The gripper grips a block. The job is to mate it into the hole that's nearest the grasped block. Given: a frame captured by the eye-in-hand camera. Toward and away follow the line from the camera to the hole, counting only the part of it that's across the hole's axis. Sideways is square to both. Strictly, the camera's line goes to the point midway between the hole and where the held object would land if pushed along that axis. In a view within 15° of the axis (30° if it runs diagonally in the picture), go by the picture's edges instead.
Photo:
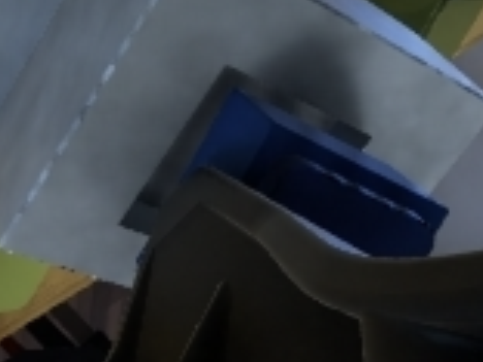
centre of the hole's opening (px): [248, 179]
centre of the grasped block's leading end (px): [267, 213]
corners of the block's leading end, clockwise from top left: [233, 85], [392, 166], [297, 327], [134, 262]
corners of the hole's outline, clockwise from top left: [225, 64], [372, 136], [267, 276], [117, 225]
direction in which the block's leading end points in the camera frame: [-0.27, -0.30, 0.92]
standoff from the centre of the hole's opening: 0.0088 m
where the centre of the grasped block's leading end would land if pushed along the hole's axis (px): [248, 182]
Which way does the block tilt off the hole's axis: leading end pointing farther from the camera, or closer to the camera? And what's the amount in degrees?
13° farther
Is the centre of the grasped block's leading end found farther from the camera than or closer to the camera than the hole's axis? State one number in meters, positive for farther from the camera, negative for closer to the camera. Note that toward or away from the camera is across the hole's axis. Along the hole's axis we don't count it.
0.0006
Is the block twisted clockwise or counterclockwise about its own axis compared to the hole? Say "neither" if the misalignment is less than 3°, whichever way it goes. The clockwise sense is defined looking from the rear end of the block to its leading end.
neither
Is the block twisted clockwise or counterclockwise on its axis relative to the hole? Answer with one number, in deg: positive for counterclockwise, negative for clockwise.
0
